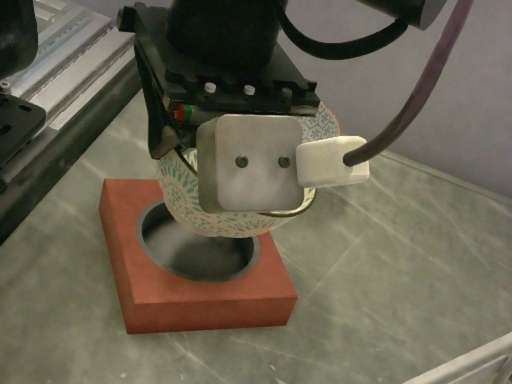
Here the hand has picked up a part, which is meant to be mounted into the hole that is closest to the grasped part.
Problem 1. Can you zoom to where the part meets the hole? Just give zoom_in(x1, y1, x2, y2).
zoom_in(120, 110, 370, 360)
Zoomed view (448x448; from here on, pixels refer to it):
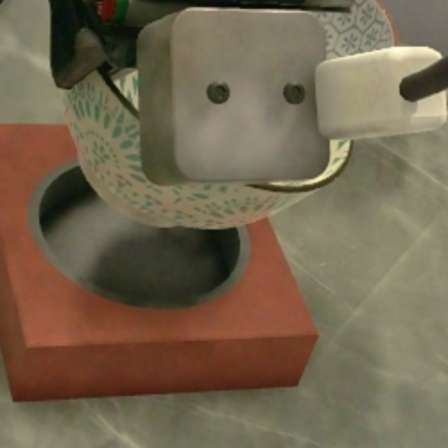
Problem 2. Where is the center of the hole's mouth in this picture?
[140, 227]
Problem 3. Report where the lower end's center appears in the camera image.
[137, 174]
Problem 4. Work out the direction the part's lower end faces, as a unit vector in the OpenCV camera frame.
[-0.53, 0.65, 0.55]
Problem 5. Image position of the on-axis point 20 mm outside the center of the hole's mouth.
[152, 189]
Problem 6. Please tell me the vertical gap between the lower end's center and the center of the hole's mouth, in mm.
20.9 mm
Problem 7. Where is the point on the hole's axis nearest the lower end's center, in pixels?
[152, 187]
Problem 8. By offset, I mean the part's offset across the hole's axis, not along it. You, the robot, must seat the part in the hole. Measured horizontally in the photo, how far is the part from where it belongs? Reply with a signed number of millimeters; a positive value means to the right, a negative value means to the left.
-7.0 mm
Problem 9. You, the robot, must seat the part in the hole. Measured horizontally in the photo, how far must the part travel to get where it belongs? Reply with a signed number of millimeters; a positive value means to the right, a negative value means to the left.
+7.0 mm
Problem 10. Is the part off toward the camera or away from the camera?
away from the camera
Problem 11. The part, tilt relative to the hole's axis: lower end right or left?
Left
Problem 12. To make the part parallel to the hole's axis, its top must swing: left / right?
Left
